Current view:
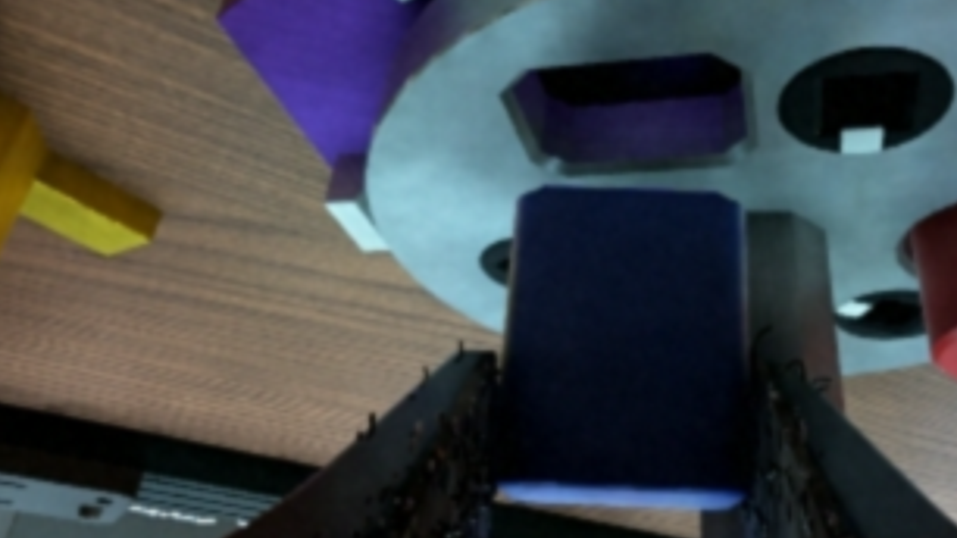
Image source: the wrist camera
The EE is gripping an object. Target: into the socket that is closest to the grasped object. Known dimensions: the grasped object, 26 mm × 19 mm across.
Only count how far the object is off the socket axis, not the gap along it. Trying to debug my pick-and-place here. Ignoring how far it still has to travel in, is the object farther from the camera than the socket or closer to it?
Farther
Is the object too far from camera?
Yes
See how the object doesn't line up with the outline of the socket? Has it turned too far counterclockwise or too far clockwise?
clockwise
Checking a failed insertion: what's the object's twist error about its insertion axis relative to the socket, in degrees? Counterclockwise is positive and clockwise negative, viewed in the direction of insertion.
-11°
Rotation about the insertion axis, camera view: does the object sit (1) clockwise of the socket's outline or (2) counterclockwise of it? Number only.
1
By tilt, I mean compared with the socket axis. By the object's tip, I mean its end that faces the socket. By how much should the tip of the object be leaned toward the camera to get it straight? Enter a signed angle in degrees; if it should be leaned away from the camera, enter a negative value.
-9°
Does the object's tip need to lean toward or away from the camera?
It needs to lean away from the camera.
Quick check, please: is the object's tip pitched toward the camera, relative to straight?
Yes
